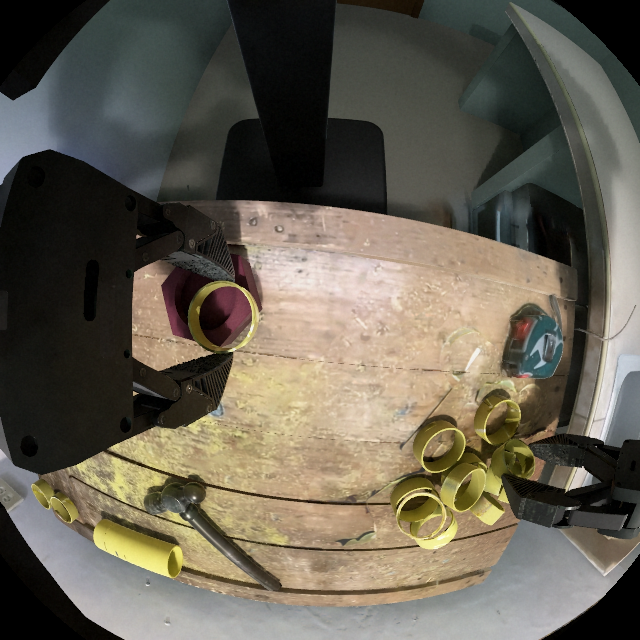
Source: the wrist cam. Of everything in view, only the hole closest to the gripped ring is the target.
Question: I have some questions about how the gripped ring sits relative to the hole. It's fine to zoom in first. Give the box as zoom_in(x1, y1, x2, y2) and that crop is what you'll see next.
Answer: zoom_in(100, 190, 320, 410)
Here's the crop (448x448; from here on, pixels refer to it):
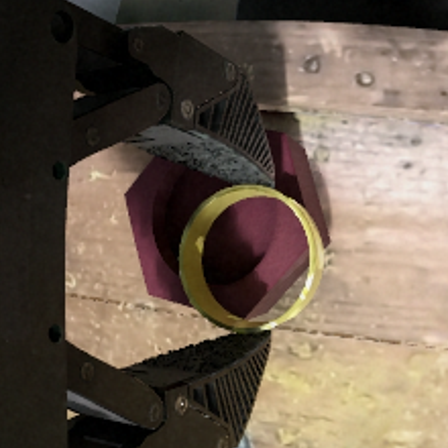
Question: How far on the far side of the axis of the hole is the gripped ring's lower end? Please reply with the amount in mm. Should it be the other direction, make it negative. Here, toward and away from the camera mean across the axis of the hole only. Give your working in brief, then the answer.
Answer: Leading end at (259, 258), hole at (211, 215)
Gap along the axis ≈ 4.5 mm
Pushed straight in, it lands at (262, 258)
Its miss has a component of 54.7 px nearer to the camera
Scale that way ≈ 2.33 px/mm
Offset = 54.7 / 2.33 = 23.5 mm
Answer: -23.5
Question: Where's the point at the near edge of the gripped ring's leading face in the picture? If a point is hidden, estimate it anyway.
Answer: (325, 265)
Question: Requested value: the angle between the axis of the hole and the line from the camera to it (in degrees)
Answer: 23
